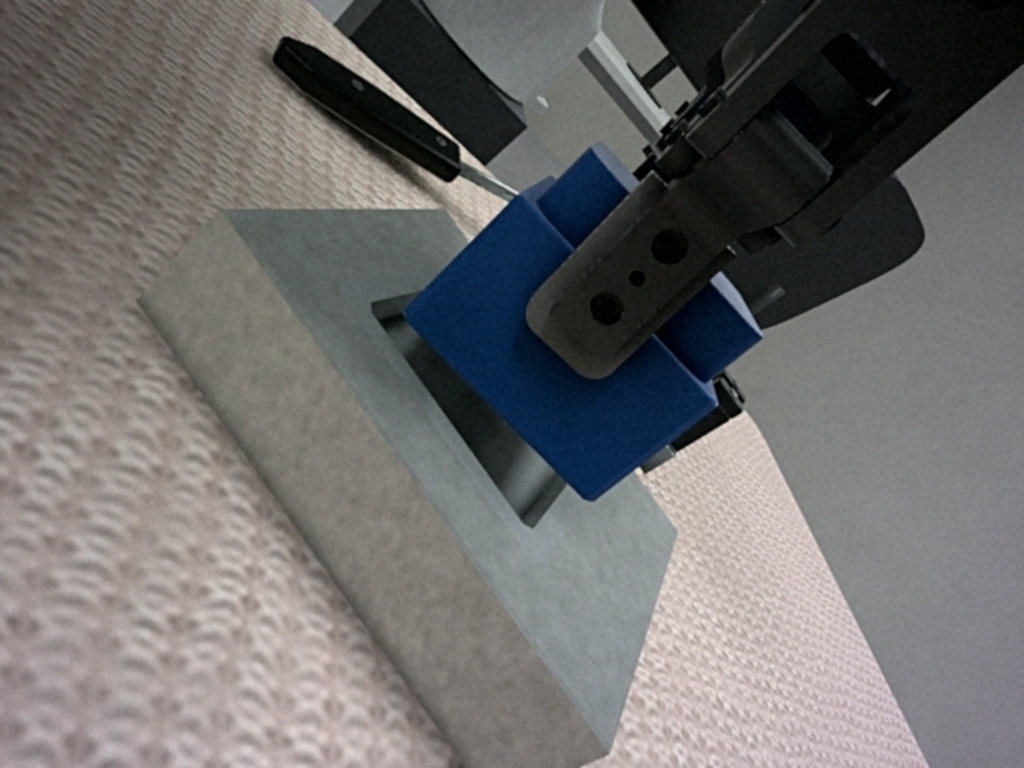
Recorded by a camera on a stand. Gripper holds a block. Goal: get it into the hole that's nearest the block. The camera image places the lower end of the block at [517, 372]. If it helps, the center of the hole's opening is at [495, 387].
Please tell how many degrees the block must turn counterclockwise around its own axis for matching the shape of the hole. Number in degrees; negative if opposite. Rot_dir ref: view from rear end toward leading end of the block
-11
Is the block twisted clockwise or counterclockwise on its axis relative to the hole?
Counterclockwise
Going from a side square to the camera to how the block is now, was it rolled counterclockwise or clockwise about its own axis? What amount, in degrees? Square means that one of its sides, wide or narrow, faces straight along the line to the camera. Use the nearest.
7 deg counterclockwise
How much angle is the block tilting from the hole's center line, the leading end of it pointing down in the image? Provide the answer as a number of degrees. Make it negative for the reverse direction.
5
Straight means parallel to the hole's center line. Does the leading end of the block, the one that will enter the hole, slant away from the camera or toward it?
toward
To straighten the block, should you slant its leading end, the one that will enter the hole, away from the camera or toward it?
away
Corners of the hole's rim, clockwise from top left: [364, 303], [470, 279], [593, 449], [530, 533]
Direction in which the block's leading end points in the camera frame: [-0.70, 0.62, 0.35]
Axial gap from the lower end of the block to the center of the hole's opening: 7.3 mm
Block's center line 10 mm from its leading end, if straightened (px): [546, 350]
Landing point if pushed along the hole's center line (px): [496, 387]
